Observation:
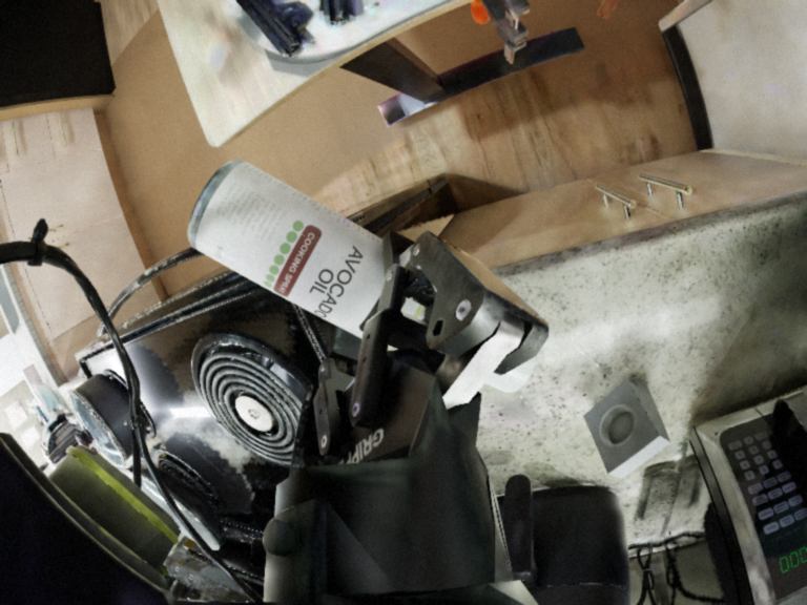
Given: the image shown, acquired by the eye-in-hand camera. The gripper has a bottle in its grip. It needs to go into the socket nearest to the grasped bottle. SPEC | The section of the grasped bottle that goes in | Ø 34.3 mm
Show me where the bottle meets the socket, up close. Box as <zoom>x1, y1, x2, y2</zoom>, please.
<zoom>350, 165, 790, 605</zoom>
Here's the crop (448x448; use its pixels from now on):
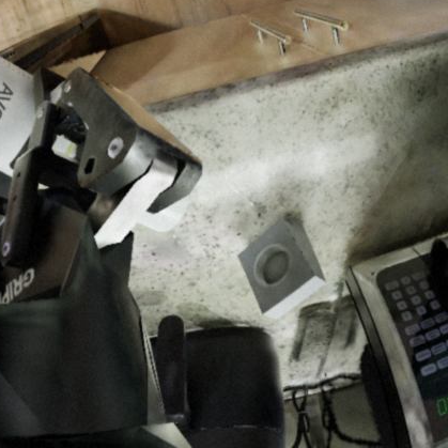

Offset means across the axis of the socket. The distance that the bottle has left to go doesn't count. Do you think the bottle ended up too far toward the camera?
Yes

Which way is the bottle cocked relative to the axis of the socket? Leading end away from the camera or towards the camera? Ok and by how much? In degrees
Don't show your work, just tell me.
0°

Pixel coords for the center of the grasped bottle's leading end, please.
x=170, y=208

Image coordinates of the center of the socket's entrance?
x=272, y=265

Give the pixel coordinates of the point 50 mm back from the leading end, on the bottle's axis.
x=111, y=175

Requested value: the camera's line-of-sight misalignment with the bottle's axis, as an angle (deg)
52°

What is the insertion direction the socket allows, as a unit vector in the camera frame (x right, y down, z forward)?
[0.83, 0.47, 0.30]

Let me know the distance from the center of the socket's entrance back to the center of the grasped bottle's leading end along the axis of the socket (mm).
160.9 mm

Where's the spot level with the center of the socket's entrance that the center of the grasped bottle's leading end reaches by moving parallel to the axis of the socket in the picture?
x=283, y=271

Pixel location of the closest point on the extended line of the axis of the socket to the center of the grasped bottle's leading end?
x=158, y=202
